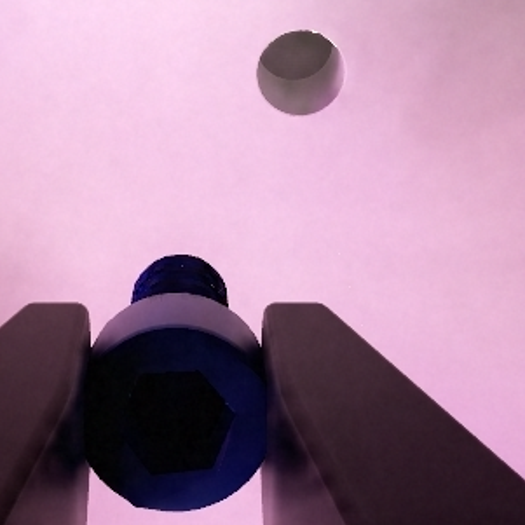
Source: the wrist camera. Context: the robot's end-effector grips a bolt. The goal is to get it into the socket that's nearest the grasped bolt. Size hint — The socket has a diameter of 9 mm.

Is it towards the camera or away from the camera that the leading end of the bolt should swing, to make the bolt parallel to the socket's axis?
Towards

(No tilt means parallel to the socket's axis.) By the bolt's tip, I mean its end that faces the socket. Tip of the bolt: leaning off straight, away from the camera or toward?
Away

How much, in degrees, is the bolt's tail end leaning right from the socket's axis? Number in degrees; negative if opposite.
1

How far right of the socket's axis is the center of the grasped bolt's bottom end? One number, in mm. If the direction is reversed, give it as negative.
-12.4

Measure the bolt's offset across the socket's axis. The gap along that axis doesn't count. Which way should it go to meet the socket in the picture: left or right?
Right

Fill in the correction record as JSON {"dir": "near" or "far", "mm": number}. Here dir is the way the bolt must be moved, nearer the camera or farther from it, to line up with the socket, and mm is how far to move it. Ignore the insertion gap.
{"dir": "near", "mm": 12.1}

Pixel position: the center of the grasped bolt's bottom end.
(180, 298)

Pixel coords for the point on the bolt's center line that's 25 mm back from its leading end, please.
(172, 400)

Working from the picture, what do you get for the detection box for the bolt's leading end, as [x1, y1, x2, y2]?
[132, 252, 227, 343]

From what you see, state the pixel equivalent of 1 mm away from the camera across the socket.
9.3

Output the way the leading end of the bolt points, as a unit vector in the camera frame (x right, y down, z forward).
[-0.04, -0.22, 0.97]

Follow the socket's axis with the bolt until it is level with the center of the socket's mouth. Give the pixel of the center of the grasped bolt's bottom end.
(189, 186)

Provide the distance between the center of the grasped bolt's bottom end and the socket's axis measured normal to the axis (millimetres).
17.3 mm
